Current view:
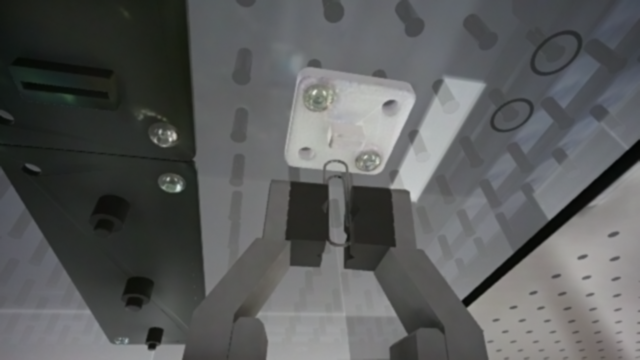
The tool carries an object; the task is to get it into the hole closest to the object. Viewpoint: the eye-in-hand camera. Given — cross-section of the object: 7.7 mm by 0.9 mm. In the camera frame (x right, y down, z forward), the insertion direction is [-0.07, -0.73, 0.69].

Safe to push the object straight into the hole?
Not yet. Tilt the object's rear end 4° right and 8° away from the camera, pivoting on its leading end. Turn it 12° clockwise, as seen from its rear end. Shift the object 5 mm right and 5 mm away from the camera. Then guide it straight in.

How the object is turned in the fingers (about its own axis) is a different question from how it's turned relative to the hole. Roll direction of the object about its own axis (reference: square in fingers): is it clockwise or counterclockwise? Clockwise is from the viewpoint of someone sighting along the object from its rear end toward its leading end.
Counterclockwise
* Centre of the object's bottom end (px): [335, 160]
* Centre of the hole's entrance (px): [347, 142]
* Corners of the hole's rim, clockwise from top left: [334, 138], [362, 141], [360, 146], [333, 143]
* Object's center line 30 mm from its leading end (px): [337, 232]
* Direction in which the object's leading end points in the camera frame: [0.02, -0.64, 0.77]
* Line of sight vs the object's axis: 36°
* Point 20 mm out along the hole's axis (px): [355, 185]
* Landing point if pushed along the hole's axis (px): [331, 134]
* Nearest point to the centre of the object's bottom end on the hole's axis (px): [352, 168]
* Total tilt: 8°
